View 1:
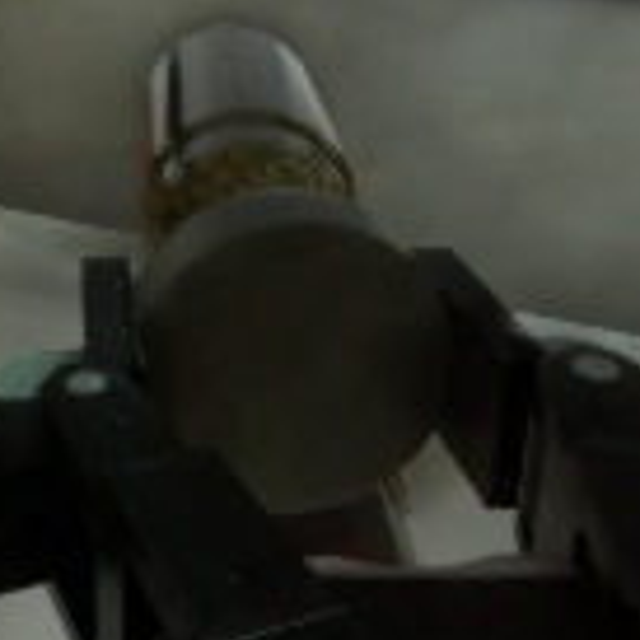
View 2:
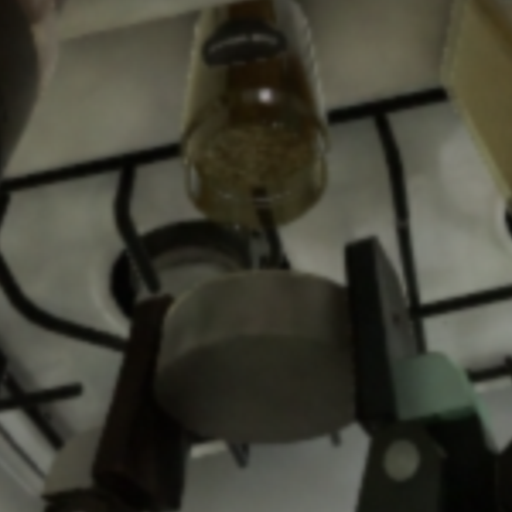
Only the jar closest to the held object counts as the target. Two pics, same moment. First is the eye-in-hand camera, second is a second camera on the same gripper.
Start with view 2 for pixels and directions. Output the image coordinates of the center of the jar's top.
[257, 179]

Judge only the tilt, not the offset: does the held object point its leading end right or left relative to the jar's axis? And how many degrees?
5° right

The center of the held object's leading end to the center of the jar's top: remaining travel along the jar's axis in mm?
44.0 mm

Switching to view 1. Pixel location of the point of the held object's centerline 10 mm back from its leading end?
[288, 363]

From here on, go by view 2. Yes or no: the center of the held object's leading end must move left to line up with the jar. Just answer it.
Yes

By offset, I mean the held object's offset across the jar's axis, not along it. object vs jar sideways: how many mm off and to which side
1.8 mm, right

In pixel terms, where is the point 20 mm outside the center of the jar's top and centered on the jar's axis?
[259, 234]

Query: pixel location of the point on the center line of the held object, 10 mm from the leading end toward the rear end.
[268, 378]

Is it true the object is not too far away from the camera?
No

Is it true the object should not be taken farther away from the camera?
Yes

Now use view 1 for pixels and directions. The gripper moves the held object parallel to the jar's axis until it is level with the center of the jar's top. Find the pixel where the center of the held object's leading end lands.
[251, 214]

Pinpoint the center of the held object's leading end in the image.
[274, 330]

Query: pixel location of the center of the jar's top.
[250, 237]

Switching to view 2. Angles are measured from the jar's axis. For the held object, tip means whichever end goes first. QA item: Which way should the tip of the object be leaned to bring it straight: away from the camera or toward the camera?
The tip should be leaned 5° away from the camera.

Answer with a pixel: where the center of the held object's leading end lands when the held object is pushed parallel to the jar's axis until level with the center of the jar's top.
[264, 191]

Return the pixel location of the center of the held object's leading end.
[270, 332]

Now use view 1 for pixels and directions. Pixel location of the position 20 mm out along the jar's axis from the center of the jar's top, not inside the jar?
[259, 285]
